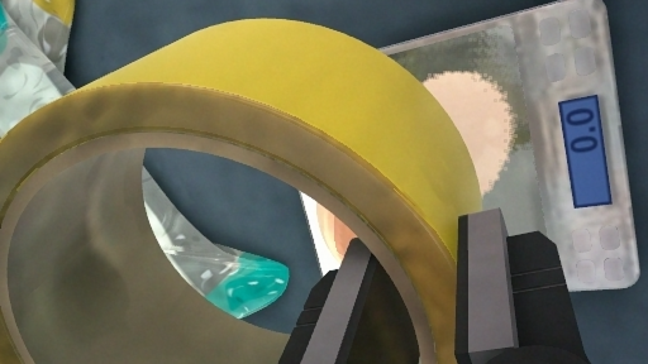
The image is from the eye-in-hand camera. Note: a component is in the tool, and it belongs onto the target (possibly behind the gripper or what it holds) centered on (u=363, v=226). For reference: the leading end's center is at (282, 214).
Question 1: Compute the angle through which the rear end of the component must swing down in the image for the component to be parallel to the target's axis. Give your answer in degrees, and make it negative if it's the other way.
-6
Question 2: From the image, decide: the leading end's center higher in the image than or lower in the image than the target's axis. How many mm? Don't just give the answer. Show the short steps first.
Leading end at (282, 214), target at (363, 226)
Gap along the axis ≈ 34.4 mm
Pushed straight on, it lands at (331, 175)
Its miss has a component of 46.6 px up in the image
Scale that way ≈ 2.93 px/mm
Offset = 46.6 / 2.93 = 15.9 mm
Answer: higher, 15.9 mm
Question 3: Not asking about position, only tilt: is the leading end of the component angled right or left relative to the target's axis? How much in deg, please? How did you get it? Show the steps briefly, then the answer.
Leading end at (282, 214)
50 mm back along its center line: (206, 341)
If it were straight, that would be at (164, 309)
The difference has a component of 37.1 px right
At about 4.55 px/mm, that's 37.1 / 4.55 = 8.2 mm
Its rear end leans asin(8.2 / 50) = 9° that way, so its leading end points left
Answer: left, 9 deg
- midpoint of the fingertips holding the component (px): (438, 290)
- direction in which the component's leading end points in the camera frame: [0.23, -0.43, 0.87]
